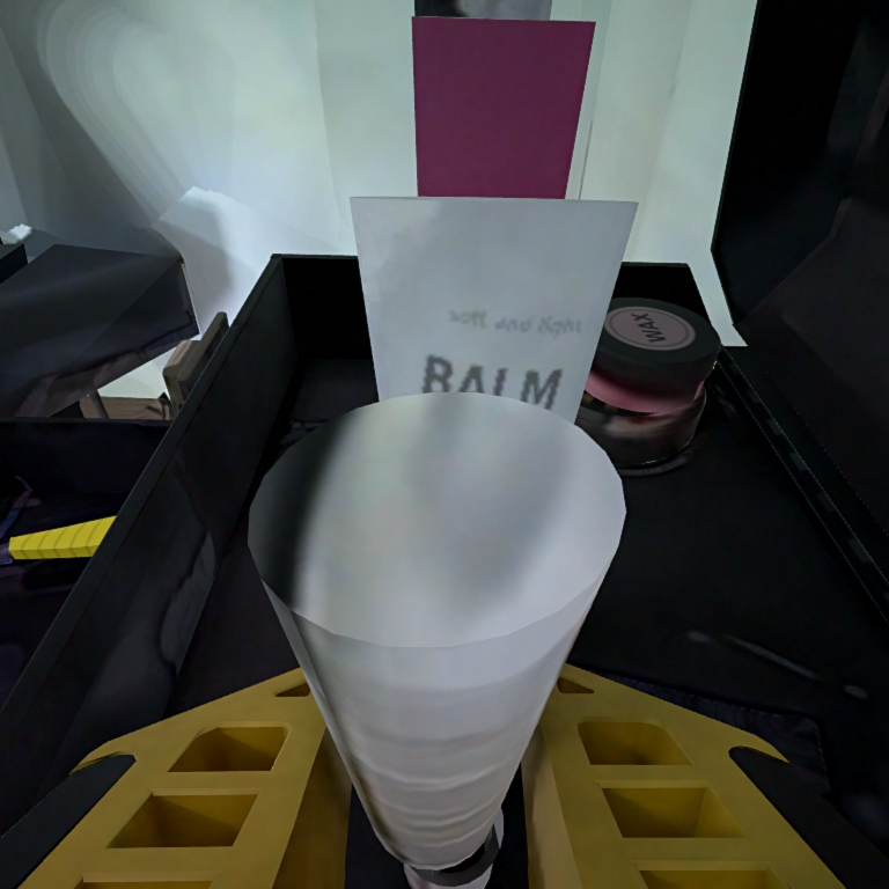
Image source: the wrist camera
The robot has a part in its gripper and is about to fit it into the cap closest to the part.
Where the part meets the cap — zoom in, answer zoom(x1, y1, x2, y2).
zoom(250, 569, 570, 889)
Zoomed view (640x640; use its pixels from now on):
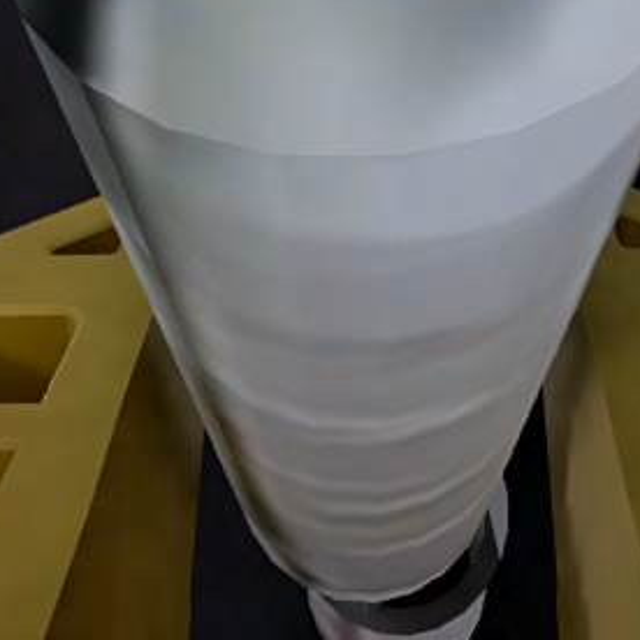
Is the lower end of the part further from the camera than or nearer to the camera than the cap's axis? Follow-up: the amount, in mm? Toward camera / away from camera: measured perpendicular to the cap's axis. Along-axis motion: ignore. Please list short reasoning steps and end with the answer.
Lower end at [362, 512], cap at [399, 504]
Gap along the axis ≈ 3.0 mm
Pushed straight in, it lands at [362, 522]
Its miss has a component of 20.2 px nearer to the camera
Scale that way ≈ 10.59 px/mm
Offset = 20.2 / 10.59 = 1.9 mm
Final answer: 1.9 mm nearer
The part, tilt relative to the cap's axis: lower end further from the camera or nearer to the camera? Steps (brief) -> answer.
Lower end at [362, 512]
50 mm back along its center line: [367, 335]
If it were straight, that would be at [365, 293]
The difference has a component of 41.0 px nearer to the camera
At about 13.13 px/mm, that's 41.0 / 13.13 = 3.1 mm
Its rear end leans asin(3.1 / 50) = 4° that way, so its lower end points further from the camera
Final answer: Further
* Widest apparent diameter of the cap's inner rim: 197 px
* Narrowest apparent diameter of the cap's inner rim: 172 px
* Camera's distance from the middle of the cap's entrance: 15.1 cm
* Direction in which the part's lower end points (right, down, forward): [-0.02, 0.72, 0.69]
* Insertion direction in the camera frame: [-0.02, 0.77, 0.64]
